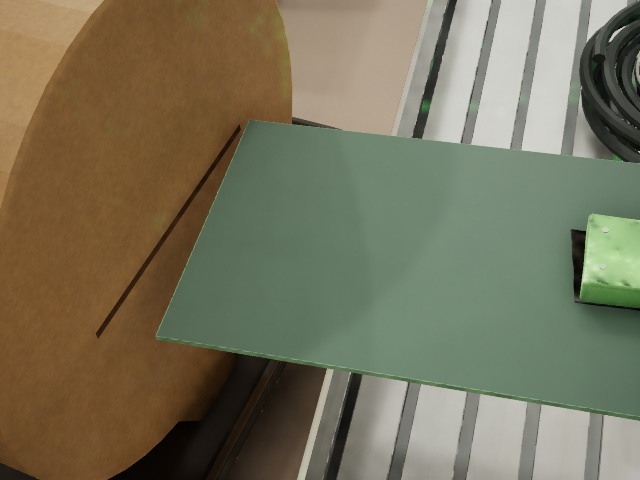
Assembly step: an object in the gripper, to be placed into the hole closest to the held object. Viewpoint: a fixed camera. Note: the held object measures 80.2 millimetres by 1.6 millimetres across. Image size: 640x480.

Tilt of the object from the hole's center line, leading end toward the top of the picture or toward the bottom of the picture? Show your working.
Leading end at (206, 219)
50 mm back along its center line: (386, 244)
If it were straight, that would be at (376, 272)
The difference has a component of 29.9 px toward the top of the picture
At about 3.86 px/mm, that's 29.9 / 3.86 = 7.7 mm
Its tail end leans asin(7.7 / 50) = 9° that way, so its leading end points toward the bottom of the picture
Answer: Down
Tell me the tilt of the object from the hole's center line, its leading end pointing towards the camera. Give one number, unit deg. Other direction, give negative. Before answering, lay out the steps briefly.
If it were straight, the object would be seen about 65° from end-on
It's seen about 71° from end-on
Its tail end leans 71 - 65 = 6° further from the camera, so its leading end points nearer to the camera
Answer: 6
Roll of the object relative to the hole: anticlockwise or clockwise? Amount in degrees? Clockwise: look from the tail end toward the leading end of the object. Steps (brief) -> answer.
Across its leading end, its midline runs from (155, 337) to (249, 121)
Matched to the hole, that would run from (156, 341) to (248, 118)
So it's rolled about 2° clockwise
Answer: Clockwise, 2°
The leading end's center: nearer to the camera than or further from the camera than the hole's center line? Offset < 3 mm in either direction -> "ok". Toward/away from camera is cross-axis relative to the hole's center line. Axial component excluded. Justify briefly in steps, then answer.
Leading end at (206, 219), hole at (174, 223)
Gap along the axis ≈ 11.4 mm
Pushed straight in, it lands at (170, 208)
Its miss has a component of 7.5 px nearer to the camera
Scale that way ≈ 1.65 px/mm
Offset = 7.5 / 1.65 = 4.5 mm
Answer: Nearer
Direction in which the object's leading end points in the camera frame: [-0.97, -0.13, 0.22]
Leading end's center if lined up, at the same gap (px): (209, 234)
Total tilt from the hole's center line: 10°
